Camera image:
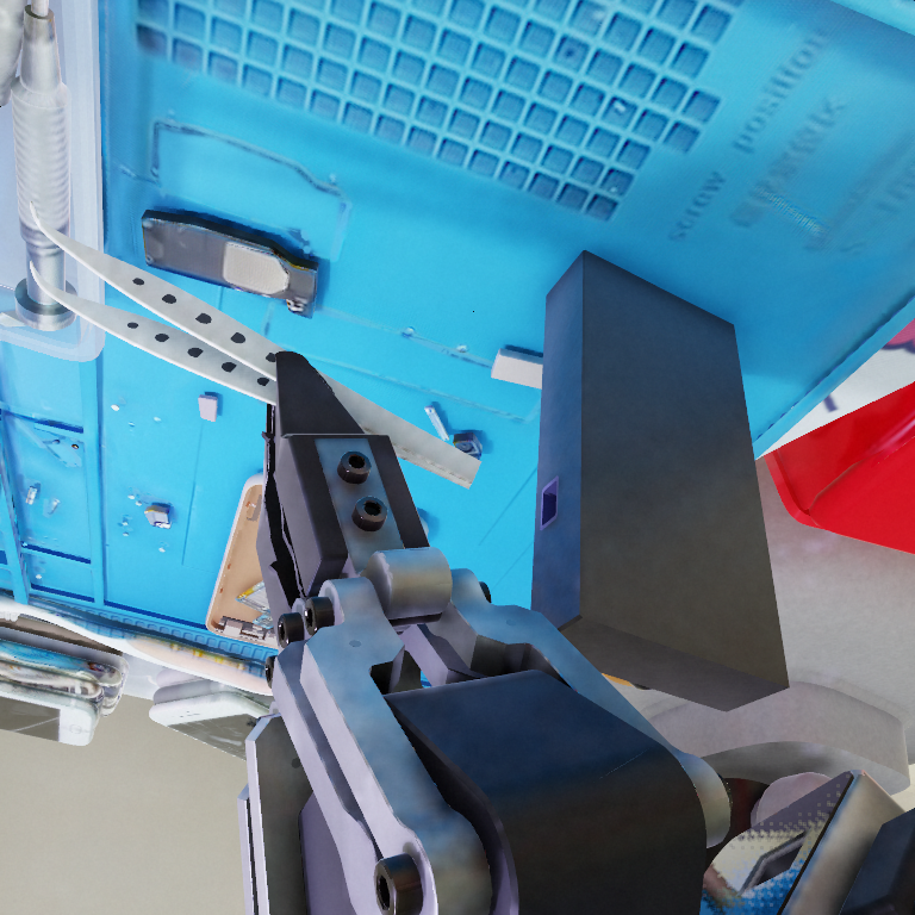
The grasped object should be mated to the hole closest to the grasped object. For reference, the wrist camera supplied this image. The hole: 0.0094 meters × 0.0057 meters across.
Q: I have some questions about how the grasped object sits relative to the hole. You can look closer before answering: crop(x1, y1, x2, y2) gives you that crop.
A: crop(360, 360, 610, 610)
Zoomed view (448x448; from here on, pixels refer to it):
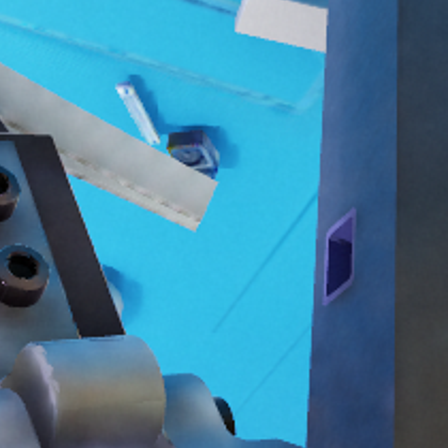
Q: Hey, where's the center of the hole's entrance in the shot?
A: (339, 256)
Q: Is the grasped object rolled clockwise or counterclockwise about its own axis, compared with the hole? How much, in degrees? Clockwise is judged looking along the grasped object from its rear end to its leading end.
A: 9.1 degrees counterclockwise
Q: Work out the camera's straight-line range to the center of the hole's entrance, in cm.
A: 18.1 cm
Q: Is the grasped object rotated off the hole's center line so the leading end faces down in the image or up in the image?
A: Down
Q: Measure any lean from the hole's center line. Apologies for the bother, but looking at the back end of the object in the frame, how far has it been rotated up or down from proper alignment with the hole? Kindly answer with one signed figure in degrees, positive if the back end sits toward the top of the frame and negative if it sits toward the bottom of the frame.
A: +5.6°
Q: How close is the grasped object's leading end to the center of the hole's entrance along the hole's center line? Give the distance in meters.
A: 0.0188 m
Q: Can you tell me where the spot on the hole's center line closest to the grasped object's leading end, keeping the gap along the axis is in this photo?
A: (206, 205)
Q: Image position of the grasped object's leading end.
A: (206, 206)
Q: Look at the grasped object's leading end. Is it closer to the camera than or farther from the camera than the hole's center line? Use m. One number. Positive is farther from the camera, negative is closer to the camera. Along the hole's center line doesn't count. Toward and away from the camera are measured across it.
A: -0.0002
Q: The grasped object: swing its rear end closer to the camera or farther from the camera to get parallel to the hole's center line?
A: Closer
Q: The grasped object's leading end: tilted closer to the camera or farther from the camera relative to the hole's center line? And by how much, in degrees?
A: 16.7 degrees closer
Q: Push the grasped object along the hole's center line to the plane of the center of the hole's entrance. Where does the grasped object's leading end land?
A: (339, 257)
